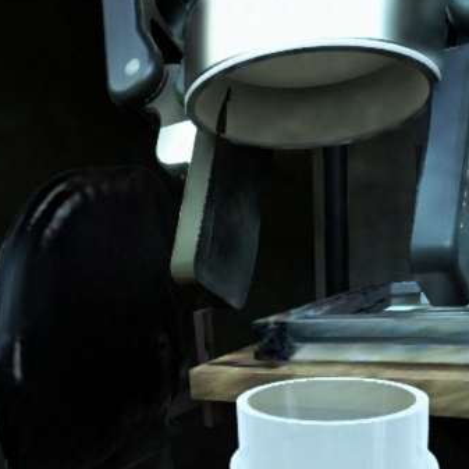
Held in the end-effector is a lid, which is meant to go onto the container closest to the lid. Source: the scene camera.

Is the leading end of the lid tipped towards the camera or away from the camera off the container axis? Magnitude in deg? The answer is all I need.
9° towards
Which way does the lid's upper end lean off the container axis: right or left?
Right
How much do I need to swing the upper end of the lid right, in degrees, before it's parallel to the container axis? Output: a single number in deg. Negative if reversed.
-3
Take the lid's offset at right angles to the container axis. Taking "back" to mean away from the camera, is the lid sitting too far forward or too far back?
too far forward
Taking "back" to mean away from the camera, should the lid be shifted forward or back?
back
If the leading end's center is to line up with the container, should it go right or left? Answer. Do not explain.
Right
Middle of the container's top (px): [328, 396]
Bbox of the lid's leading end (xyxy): [184, 44, 442, 149]
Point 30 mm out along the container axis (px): [325, 248]
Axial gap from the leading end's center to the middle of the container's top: 54.5 mm
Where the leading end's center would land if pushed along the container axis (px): [314, 404]
